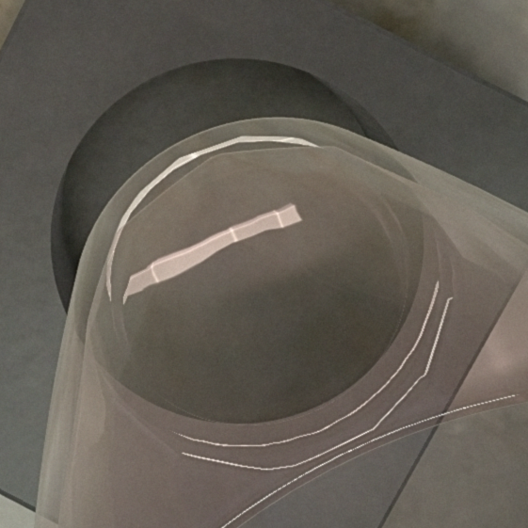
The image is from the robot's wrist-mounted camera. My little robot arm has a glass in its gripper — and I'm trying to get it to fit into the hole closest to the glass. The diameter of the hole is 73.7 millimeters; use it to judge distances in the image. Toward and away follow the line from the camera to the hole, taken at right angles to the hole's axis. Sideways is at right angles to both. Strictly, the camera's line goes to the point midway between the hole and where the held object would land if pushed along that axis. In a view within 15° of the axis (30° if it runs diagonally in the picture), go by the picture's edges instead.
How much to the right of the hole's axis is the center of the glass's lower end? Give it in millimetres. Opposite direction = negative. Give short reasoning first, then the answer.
Leading end at (260, 292), hole at (235, 243)
Gap along the axis ≈ 36.1 mm
Pushed straight in, it lands at (238, 238)
Its miss has a component of 4.4 px to the right
Scale that way ≈ 5.04 px/mm
Offset = 4.4 / 5.04 = 0.9 mm
So: 0.9

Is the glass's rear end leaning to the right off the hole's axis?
Yes

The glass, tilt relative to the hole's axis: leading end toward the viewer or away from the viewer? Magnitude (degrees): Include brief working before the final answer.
If it were straight, the glass would be seen about 18° from end-on
It's seen about 31° from end-on
Its rear end leans 31 - 18 = 13° away from the viewer, so its leading end points toward the viewer
So: Toward, 13°

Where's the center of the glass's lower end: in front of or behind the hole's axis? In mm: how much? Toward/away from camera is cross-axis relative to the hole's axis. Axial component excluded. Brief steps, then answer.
Leading end at (260, 292), hole at (235, 243)
Gap along the axis ≈ 36.1 mm
Pushed straight in, it lands at (238, 238)
Its miss has a component of 2.9 px toward the viewer
Scale that way ≈ 4.98 px/mm
Offset = 2.9 / 4.98 = 0.6 mm
So: In front, 0.6 mm

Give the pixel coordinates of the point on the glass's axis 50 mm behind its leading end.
(367, 498)

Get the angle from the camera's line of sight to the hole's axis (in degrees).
15°

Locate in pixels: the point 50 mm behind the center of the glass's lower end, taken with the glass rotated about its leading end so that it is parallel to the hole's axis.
(314, 422)
